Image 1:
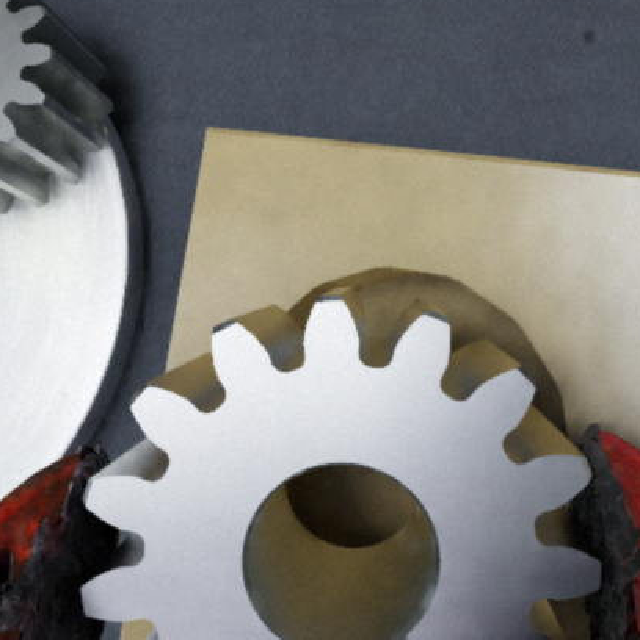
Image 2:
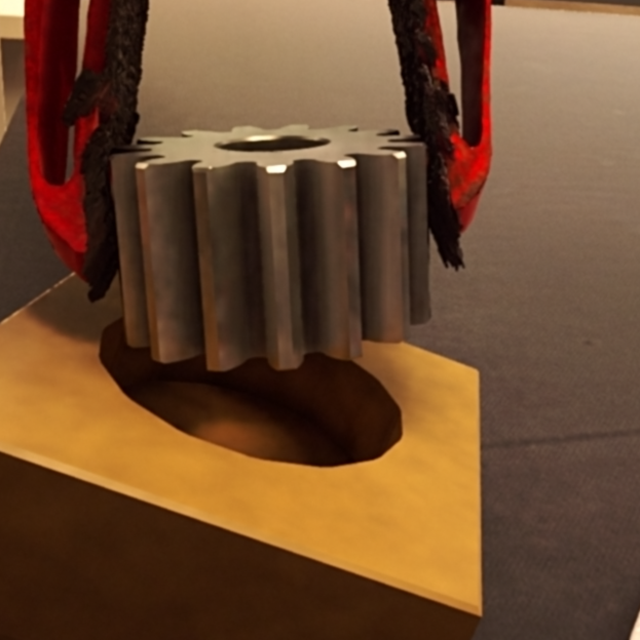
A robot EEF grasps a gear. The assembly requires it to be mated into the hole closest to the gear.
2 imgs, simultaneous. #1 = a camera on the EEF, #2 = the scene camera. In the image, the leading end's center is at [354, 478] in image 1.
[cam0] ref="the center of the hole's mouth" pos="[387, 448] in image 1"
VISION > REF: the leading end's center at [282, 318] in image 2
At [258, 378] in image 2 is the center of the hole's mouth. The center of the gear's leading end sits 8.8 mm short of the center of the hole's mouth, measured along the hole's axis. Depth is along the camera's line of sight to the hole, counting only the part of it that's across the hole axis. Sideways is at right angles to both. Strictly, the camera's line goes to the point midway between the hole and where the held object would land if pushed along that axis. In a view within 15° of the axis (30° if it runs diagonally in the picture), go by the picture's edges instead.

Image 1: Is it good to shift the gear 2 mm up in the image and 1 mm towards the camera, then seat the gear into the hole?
Not yet. Swing the gear's back end 12.3° up in the image and 19.0° away from the camera, pivoting on its leading end. Then make that move, and slide it straight in.
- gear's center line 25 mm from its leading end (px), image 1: [341, 560]
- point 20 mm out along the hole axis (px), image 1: [310, 476]
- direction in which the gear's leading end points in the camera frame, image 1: [-0.01, 0.00, 1.00]
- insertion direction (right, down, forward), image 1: [0.37, 0.07, 0.93]
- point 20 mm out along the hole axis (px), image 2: [306, 252]
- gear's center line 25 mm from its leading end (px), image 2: [273, 145]
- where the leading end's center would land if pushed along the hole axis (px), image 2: [262, 372]
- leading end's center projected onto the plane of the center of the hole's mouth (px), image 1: [384, 465]
